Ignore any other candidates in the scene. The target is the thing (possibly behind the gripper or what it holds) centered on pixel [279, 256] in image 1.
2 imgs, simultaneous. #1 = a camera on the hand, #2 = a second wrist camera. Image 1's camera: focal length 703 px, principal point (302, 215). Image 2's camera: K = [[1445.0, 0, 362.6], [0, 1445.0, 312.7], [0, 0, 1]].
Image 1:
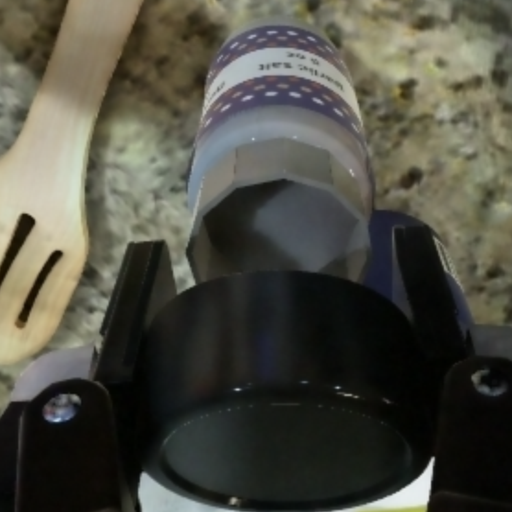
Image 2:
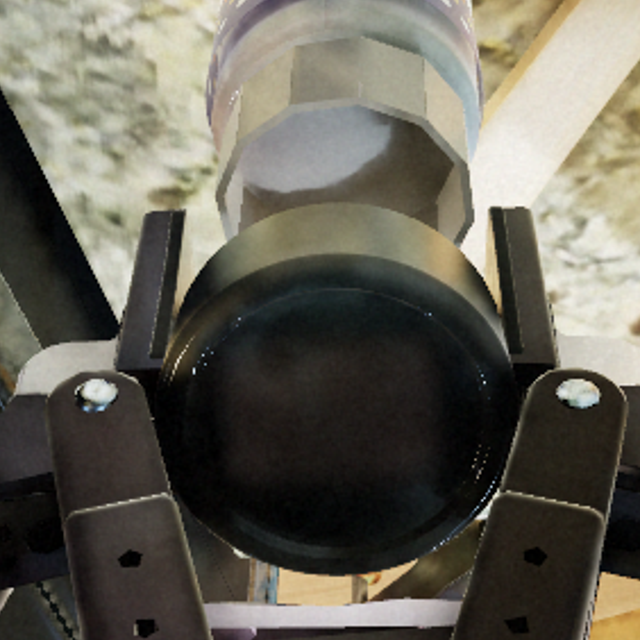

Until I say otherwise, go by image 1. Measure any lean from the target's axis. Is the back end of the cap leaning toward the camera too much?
No

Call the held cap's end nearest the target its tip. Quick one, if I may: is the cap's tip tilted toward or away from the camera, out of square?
Toward

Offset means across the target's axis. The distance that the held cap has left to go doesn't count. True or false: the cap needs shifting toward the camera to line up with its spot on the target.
False

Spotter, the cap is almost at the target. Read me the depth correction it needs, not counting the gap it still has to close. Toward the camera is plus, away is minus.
-2.3 mm
